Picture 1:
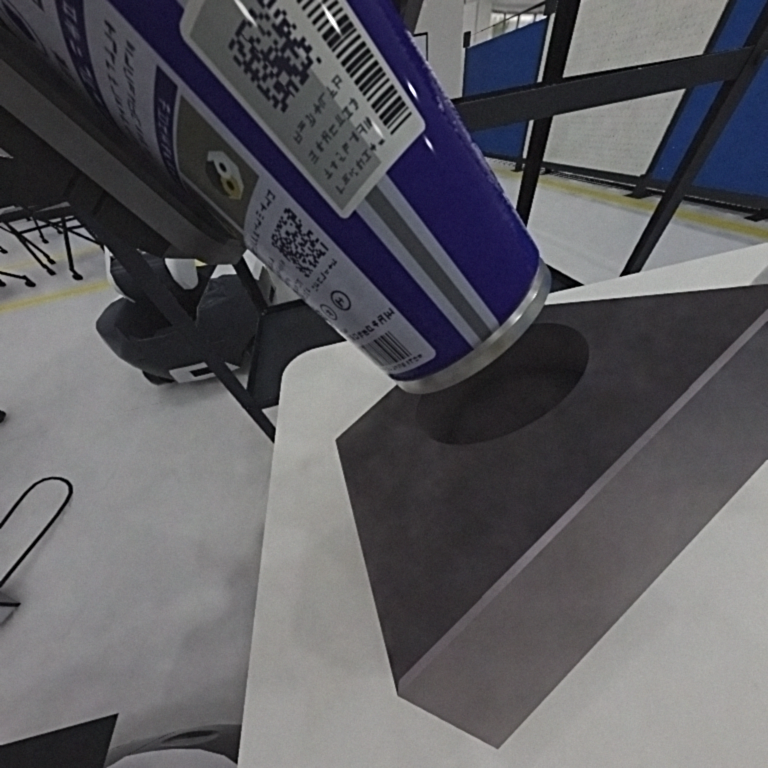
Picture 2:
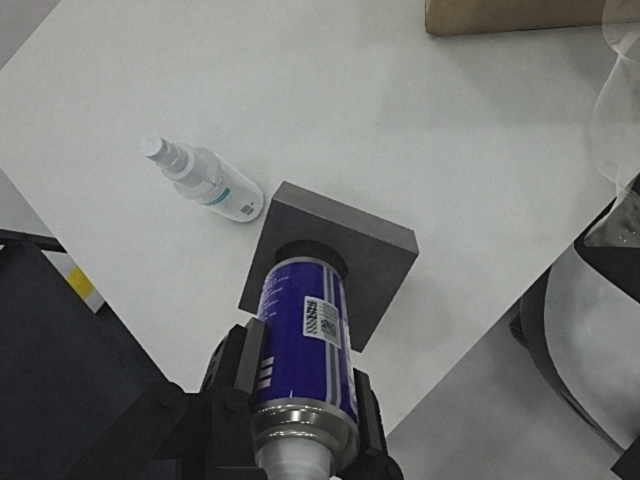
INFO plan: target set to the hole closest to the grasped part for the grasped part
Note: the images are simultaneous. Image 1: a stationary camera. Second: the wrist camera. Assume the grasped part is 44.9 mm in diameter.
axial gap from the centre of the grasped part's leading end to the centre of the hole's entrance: 17.9 mm
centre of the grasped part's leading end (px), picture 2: [303, 289]
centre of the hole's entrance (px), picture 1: [486, 377]
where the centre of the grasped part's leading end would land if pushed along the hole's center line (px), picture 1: [492, 377]

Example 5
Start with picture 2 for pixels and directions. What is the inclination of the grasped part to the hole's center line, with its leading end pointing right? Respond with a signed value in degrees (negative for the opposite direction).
-8

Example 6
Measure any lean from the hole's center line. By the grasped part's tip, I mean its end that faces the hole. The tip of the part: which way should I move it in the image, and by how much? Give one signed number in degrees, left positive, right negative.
-8°
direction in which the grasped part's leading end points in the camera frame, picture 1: [0.69, 0.62, 0.36]
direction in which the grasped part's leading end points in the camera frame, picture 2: [-0.01, -0.48, 0.88]
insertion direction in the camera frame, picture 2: [0.12, -0.46, 0.88]
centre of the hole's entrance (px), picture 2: [308, 275]

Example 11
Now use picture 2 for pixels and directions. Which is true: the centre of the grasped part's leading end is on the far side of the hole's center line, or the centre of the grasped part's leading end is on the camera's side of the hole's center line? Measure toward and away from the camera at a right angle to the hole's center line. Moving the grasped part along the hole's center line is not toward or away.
camera's side

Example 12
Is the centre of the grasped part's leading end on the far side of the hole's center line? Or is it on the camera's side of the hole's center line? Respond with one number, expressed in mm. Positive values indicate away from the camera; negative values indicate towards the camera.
-2.2
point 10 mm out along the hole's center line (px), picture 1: [469, 351]
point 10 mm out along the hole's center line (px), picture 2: [305, 284]
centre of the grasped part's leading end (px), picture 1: [460, 328]
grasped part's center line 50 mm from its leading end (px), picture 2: [300, 358]
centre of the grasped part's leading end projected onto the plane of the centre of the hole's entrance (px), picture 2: [308, 272]
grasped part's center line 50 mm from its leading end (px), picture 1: [308, 148]

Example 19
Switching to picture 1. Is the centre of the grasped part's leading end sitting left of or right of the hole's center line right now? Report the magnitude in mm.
right, 1.3 mm

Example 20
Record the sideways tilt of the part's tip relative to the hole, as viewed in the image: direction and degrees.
Right, 6°
